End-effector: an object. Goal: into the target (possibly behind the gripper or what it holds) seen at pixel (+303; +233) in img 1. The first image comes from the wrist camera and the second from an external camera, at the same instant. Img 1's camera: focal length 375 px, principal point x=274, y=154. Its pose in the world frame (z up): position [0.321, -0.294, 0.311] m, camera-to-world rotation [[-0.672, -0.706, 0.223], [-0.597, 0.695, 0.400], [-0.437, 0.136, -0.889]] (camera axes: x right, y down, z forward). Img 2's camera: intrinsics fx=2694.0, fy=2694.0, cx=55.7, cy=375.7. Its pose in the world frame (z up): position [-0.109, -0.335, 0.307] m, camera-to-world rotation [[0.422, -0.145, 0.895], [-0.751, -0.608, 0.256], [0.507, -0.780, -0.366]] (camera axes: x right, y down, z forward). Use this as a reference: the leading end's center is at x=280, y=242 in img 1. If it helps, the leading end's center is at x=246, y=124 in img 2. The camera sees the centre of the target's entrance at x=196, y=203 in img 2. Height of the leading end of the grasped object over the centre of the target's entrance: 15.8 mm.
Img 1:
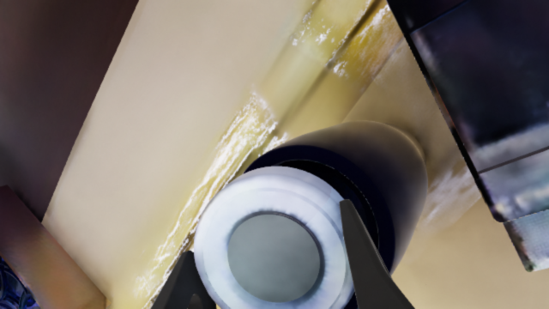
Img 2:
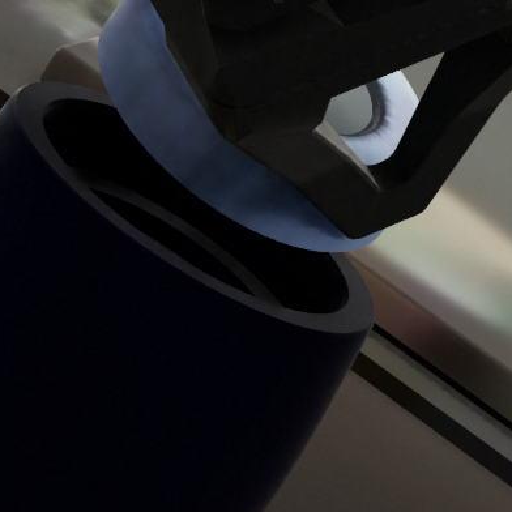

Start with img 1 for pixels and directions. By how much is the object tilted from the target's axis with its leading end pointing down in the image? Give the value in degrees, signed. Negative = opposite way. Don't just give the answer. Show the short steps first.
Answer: Leading end at x=280, y=242
10 mm back along its center line: x=275, y=253
If it were straight, that would be at x=268, y=251
The difference has a component of 1.1 px down in the image
At about 2.64 px/mm, that's 1.1 / 2.64 = 0.4 mm
Its tail end leans asin(0.4 / 10) = 2° that way, so its leading end points up in the image
=> -2

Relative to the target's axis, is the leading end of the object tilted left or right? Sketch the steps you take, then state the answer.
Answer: Leading end at x=280, y=242
10 mm back along its center line: x=275, y=253
If it were straight, that would be at x=268, y=251
The difference has a component of 6.2 px right
At about 2.54 px/mm, that's 6.2 / 2.54 = 2.4 mm
Its tail end leans asin(2.4 / 10) = 14° that way, so its leading end points left
=> Left

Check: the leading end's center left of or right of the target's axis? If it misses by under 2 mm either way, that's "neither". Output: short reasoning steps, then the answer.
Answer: Leading end at x=280, y=242, target at x=303, y=233
Gap along the axis ≈ 15.8 mm
Pushed straight in, it lands at x=296, y=229
Its miss has a component of 6.8 px left
Scale that way ≈ 2.24 px/mm
Offset = 6.8 / 2.24 = 3.0 mm
=> Left

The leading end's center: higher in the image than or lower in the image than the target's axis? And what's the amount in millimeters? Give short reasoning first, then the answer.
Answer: Leading end at x=280, y=242, target at x=303, y=233
Gap along the axis ≈ 15.8 mm
Pushed straight in, it lands at x=296, y=229
Its miss has a component of 2.6 px up in the image
Scale that way ≈ 2.28 px/mm
Offset = 2.6 / 2.28 = 1.1 mm
=> 1.1 mm higher
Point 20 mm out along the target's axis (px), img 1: x=283, y=250
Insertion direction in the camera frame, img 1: [0.44, -0.14, 0.89]
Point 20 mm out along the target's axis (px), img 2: x=258, y=109
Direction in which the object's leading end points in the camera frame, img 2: [-0.50, 0.65, 0.57]
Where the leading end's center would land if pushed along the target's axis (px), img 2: x=198, y=197
